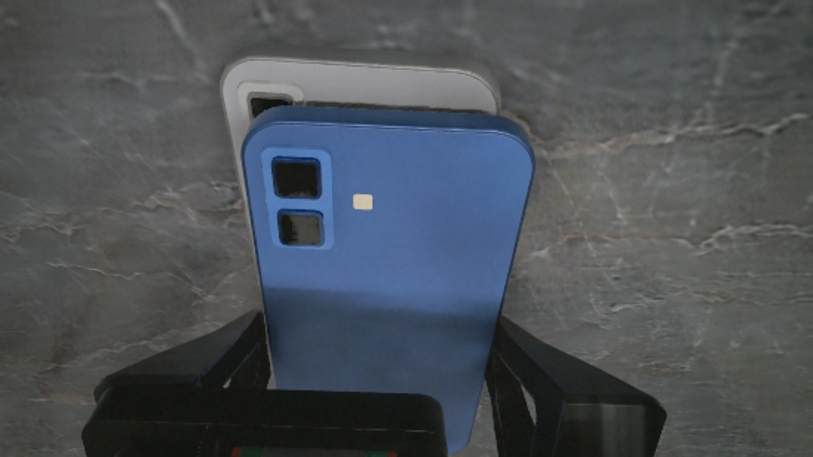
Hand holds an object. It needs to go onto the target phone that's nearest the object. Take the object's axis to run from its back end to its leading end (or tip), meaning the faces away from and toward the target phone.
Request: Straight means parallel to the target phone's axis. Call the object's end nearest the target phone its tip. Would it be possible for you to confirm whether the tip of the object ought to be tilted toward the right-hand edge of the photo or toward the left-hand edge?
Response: It ought to be tilted toward the right-hand edge.
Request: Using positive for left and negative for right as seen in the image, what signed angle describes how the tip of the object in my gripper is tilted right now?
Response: 3.5°
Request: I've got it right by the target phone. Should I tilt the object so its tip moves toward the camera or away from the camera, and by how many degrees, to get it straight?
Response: Tip toward the camera, 3.6°
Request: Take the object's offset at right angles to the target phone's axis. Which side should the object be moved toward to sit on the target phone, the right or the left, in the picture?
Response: left
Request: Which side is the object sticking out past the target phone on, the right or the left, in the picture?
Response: right
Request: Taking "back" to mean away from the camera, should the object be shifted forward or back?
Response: forward
